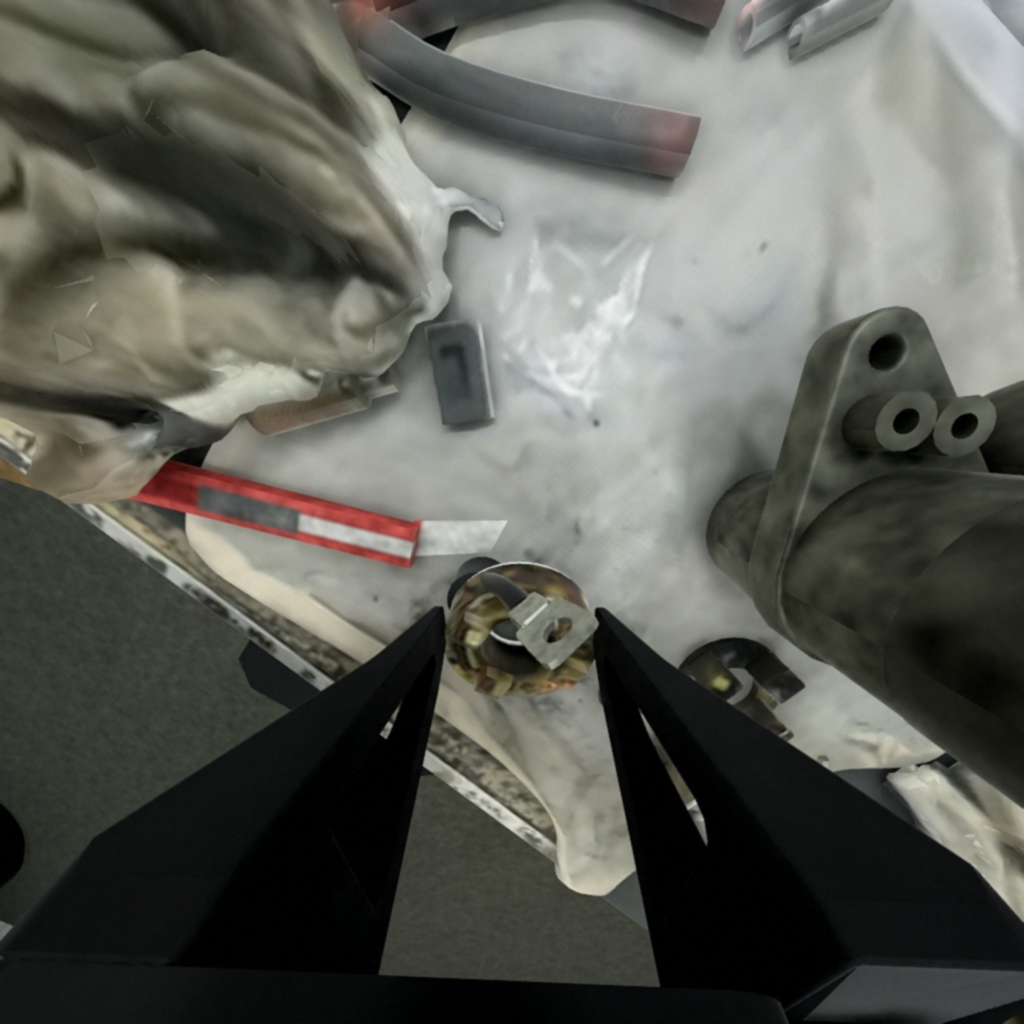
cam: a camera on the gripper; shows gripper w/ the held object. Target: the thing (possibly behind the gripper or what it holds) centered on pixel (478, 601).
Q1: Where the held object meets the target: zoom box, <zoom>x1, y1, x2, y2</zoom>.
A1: <zoom>370, 440, 800, 870</zoom>
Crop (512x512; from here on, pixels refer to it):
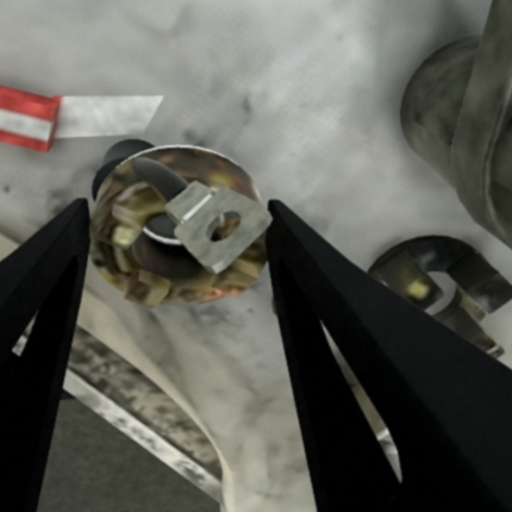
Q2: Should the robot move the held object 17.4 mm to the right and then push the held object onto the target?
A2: No. That move goes the wrong way. Tilt the held object's back end 12.9 degrees nearer to the camera, pivoting on its leading end. Move the held object 17.4 mm to the left. Then slide it straight on.
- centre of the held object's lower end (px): [178, 209]
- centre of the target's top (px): [128, 191]
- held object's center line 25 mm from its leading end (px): [179, 279]
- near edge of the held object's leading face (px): [188, 145]
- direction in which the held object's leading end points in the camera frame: [0.01, -0.45, 0.89]
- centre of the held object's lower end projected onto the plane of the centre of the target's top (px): [178, 196]
